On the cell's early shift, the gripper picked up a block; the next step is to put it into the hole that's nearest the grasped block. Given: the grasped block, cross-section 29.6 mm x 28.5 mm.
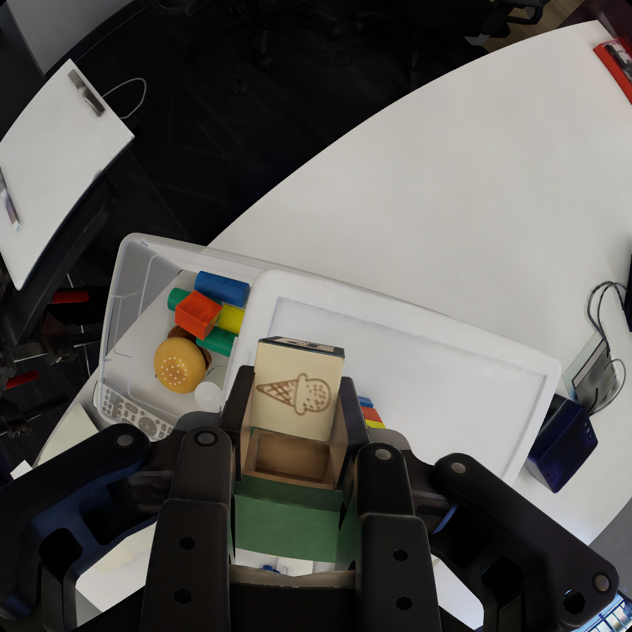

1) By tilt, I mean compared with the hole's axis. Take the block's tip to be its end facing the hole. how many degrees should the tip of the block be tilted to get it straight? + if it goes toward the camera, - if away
-4.7°
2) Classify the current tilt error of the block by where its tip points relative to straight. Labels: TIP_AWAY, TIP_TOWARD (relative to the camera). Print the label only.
TIP_TOWARD
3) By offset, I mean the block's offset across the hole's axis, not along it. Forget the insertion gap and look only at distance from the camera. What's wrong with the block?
Too far from the camera.
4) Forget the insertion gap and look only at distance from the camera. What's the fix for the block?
Move it toward the camera.
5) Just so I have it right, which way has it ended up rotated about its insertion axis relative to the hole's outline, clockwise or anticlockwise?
Clockwise
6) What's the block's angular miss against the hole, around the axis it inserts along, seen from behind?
6.7 degrees clockwise
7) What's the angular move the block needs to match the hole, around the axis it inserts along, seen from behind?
6.7 degrees counterclockwise
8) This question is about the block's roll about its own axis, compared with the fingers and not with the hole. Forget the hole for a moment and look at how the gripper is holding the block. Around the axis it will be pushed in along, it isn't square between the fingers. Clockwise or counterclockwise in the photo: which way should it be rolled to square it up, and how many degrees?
counterclockwise, 10.0 degrees
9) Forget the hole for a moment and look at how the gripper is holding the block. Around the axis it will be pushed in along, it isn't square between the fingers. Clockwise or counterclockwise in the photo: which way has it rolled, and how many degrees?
clockwise, 10.0 degrees
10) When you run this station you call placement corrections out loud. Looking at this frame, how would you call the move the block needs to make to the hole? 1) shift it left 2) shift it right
2
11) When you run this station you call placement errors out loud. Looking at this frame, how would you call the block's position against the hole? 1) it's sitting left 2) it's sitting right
1
